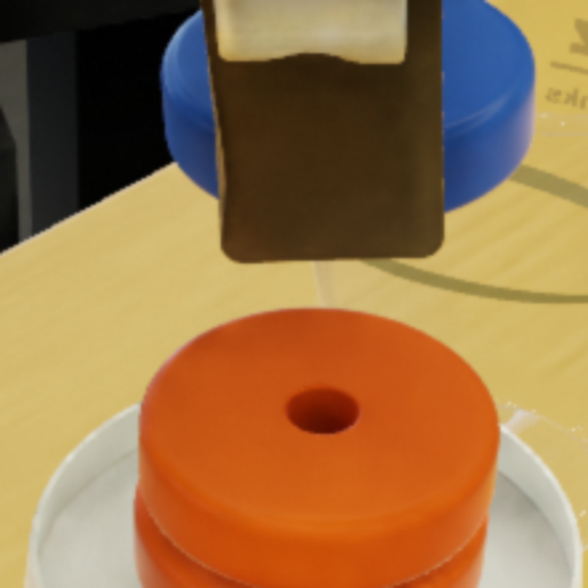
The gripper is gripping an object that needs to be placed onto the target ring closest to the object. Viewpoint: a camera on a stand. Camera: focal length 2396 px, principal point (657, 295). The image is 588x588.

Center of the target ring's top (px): (322, 408)
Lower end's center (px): (352, 135)
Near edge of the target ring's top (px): (314, 528)
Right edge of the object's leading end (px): (533, 136)
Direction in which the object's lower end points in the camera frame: [-0.05, 0.82, 0.58]
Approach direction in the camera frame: [-0.13, 0.80, 0.59]
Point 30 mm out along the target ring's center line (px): (338, 169)
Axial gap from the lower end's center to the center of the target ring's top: 25 mm
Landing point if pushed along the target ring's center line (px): (338, 328)
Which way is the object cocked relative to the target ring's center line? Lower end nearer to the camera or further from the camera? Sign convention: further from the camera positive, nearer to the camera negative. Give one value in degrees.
-1
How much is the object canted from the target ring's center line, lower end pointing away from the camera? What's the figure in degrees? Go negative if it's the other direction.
-1
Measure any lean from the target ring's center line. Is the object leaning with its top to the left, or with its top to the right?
Top to the left
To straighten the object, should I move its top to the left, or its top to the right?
Top to the right
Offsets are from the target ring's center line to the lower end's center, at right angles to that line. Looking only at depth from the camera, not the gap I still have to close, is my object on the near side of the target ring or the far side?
It's on the far side.
